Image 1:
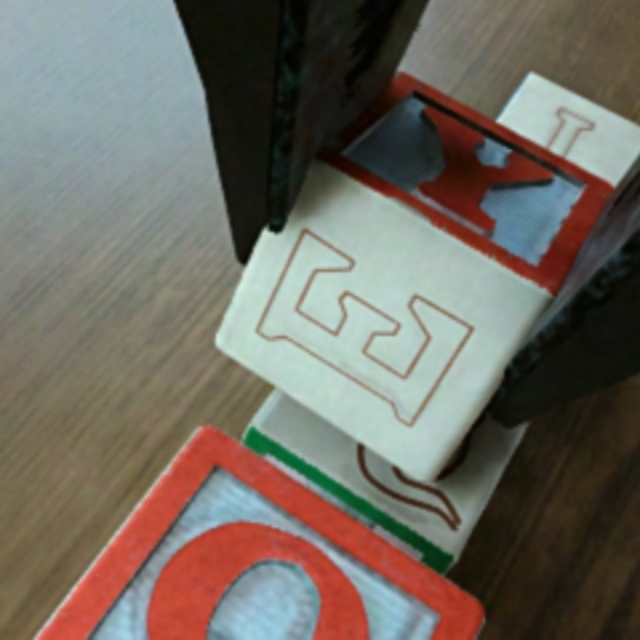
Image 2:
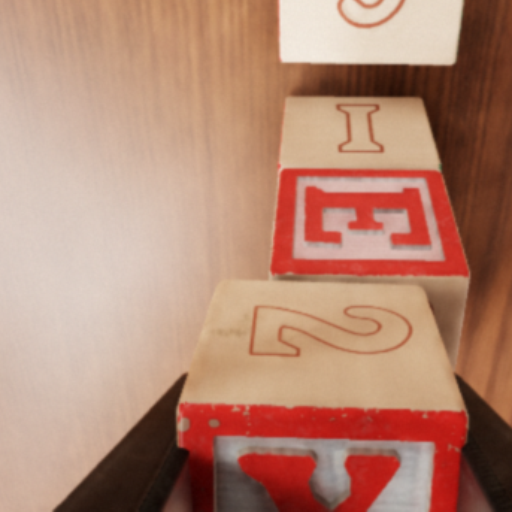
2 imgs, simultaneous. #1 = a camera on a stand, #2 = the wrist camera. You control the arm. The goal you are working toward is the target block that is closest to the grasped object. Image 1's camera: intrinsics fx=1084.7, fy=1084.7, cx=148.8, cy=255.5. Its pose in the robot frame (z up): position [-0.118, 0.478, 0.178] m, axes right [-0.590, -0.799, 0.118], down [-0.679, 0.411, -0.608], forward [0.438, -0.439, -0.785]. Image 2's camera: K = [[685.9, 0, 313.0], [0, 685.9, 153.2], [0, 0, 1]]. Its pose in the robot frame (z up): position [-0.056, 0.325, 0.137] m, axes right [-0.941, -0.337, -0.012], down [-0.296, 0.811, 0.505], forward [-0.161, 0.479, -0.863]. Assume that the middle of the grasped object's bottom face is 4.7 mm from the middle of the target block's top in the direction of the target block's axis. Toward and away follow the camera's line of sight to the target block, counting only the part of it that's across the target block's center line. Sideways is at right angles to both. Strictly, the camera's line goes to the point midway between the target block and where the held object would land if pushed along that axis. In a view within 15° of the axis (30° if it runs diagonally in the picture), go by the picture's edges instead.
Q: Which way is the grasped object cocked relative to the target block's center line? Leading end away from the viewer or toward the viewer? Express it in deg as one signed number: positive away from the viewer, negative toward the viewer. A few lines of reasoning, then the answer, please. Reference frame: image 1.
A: If it were straight, the grasped object would be seen about 37° from end-on
It's seen about 53° from end-on
Its rear end leans 53 - 37 = 16° away from the viewer, so its leading end points toward the viewer
Answer: -16

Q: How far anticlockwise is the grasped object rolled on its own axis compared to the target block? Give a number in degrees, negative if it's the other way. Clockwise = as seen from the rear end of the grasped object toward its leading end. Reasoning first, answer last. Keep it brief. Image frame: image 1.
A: Across its leading end, its midline runs from (263, 292) to (467, 421)
Matched to the target block, that would run from (262, 293) to (468, 420)
So it's rolled about 1° clockwise
Answer: -1

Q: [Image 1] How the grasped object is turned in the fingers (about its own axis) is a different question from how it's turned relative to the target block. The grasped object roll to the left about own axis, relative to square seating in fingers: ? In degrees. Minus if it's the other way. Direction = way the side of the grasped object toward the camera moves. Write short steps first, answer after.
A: Across its leading end, its midline runs from (263, 292) to (467, 421)
Square in the fingers, that would run from (262, 293) to (468, 419)
So it's rolled about 1° to the left
Answer: 1

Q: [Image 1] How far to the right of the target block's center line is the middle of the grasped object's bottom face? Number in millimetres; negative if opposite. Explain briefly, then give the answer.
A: Leading end at (362, 355), target block at (402, 405)
Gap along the axis ≈ 4.7 mm
Pushed straight on, it lands at (352, 374)
Its miss has a component of 58.6 px to the left
Scale that way ≈ 7.93 px/mm
Offset = 58.6 / 7.93 = 7.4 mm
Answer: -7.4

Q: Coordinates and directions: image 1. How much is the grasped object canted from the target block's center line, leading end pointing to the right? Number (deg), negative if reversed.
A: -1
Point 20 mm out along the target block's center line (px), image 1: (455, 317)
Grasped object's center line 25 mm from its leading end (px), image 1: (448, 201)
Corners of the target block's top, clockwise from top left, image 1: (355, 274), (548, 386), (458, 561), (246, 425)
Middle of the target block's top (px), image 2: (365, 349)
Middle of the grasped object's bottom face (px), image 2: (317, 372)
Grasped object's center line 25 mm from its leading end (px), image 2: (318, 495)
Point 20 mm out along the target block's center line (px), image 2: (373, 465)
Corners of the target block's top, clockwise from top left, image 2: (267, 273), (472, 275), (450, 416), (273, 414)
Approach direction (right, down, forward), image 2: [0.01, -0.50, 0.86]
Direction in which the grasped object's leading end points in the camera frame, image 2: [0.00, -0.25, 0.97]
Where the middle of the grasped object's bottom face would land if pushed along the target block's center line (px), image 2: (317, 349)
